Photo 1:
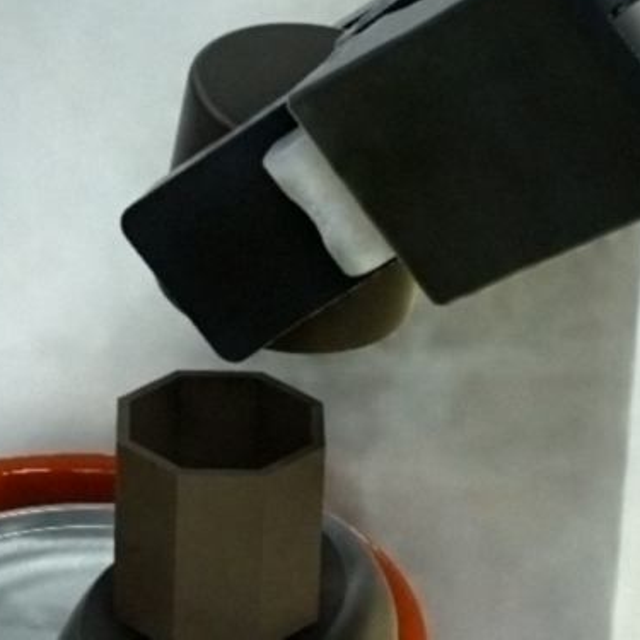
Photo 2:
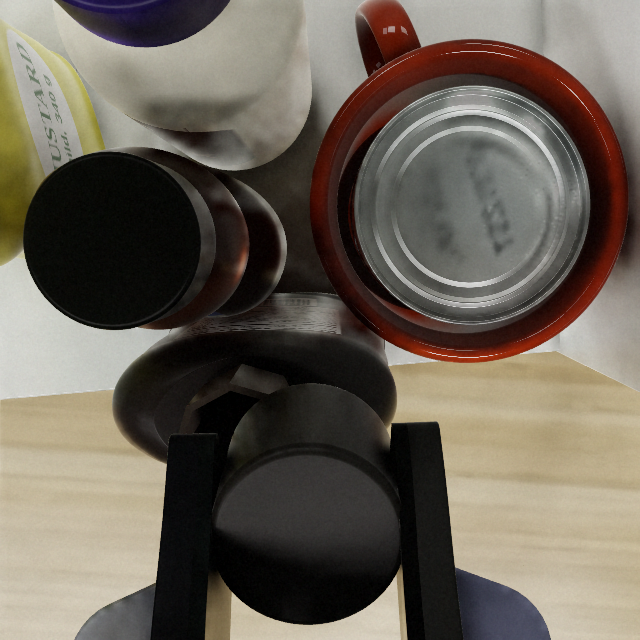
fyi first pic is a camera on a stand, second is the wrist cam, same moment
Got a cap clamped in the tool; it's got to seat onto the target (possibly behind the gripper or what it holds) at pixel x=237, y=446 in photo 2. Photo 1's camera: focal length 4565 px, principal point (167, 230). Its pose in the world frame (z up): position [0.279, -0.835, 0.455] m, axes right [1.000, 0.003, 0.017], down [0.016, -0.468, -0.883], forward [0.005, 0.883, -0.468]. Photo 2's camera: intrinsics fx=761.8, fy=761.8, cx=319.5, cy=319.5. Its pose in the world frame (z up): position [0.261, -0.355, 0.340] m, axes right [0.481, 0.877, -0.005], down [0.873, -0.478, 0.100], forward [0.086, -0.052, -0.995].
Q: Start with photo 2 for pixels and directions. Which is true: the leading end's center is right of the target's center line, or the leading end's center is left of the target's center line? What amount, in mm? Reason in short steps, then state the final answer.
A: Leading end at (310, 463), target at (237, 446)
Gap along the axis ≈ 11.1 mm
Pushed straight on, it lands at (311, 446)
Its miss has a component of 72.0 px right
Scale that way ≈ 5.12 px/mm
Offset = 72.0 / 5.12 = 14.1 mm
Answer: 14.1 mm right
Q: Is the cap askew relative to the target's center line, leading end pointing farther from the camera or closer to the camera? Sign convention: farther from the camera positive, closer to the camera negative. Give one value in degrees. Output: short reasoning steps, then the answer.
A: Leading end at (310, 463)
20 mm back along its center line: (308, 516)
If it were straight, that would be at (308, 500)
The difference has a component of 16.0 px farther from the camera
At about 6.27 px/mm, that's 16.0 / 6.27 = 2.6 mm
Its tail end leans asin(2.6 / 20) = 7° that way, so its leading end points closer to the camera
Answer: -7
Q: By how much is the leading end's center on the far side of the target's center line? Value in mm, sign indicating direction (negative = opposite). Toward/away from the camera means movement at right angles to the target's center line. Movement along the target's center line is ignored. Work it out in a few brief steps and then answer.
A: Photo 2: leading end at (310, 463), target at (237, 446)
Photo 1: leading end at (282, 282), target at (220, 421)
Let g be the gap along the axis, d the offset away from photo 2's camera, and s the offset to the right in photo 2
s ≈ 14.1 mm
In photo 2 it looks -2.3 mm out along the axis: 0.28 g + 0.95 d - 0.16 s = -2.3
In photo 1 it looks 16.1 mm out along the axis: 0.86 g - 0.33 d + 0.38 s = 16.1
Solving: g = 11.2 mm, d = -3.3 mm
Answer: -3.3
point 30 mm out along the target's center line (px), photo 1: (226, 185)
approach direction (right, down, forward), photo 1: [-0.02, 0.88, 0.47]
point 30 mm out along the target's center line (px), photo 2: (216, 497)
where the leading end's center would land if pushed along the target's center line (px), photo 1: (279, 366)
